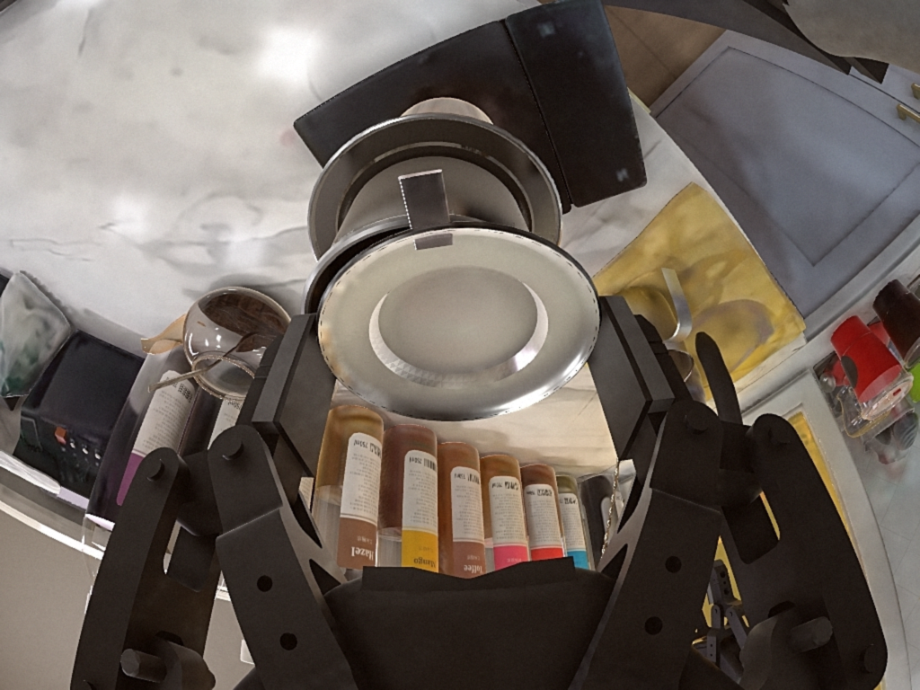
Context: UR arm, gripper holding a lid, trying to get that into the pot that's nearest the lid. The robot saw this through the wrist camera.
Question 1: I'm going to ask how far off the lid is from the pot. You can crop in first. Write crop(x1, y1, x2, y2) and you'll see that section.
crop(220, 10, 700, 490)
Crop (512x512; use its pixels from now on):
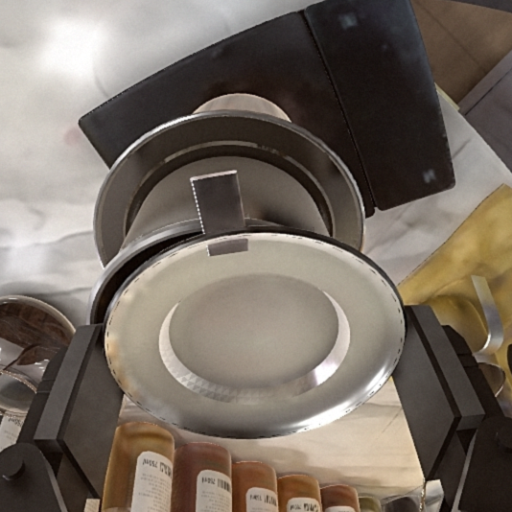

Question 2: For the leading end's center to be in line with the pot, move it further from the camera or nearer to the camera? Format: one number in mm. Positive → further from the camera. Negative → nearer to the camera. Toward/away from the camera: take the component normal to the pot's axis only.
6.0

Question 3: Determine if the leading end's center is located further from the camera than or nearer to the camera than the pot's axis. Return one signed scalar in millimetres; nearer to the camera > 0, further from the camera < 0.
6.0

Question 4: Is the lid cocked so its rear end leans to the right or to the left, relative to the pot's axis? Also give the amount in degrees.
0°

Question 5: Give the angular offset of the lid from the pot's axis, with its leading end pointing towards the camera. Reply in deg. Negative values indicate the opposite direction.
1

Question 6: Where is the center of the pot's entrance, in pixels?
(226, 346)

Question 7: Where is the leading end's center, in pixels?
(253, 332)

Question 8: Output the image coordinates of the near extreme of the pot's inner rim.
(222, 230)

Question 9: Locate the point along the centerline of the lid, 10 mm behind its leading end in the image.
(255, 362)

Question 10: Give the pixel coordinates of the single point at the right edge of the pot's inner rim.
(358, 344)

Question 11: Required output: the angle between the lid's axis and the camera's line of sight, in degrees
46

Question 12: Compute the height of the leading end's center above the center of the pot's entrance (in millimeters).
1.0

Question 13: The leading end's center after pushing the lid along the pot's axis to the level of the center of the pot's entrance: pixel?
(253, 329)
